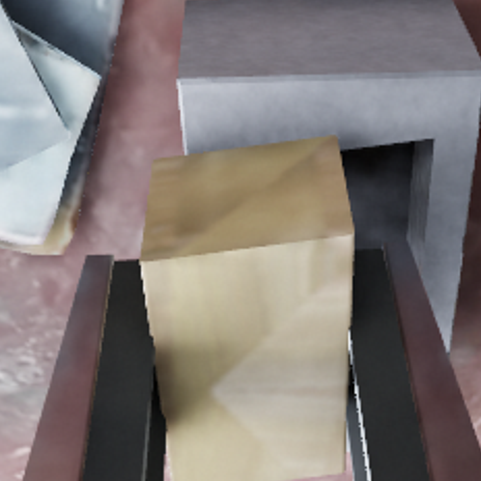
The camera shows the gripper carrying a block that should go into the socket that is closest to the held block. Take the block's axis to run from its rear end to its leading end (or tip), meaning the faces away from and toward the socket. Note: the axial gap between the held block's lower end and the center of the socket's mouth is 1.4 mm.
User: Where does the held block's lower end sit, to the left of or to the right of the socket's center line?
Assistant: Left
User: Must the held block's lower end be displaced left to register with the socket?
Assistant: No
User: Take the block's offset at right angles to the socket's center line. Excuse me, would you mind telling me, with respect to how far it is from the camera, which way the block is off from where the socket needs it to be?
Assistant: Too near the camera
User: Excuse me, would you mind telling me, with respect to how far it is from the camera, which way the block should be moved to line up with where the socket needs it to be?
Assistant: Farther from the camera
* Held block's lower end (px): (250, 269)
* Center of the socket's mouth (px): (337, 273)
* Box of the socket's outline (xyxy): [246, 138, 434, 384]
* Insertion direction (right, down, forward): [-0.07, -0.63, 0.78]
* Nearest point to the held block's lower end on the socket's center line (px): (337, 278)
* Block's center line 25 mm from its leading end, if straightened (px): (252, 364)
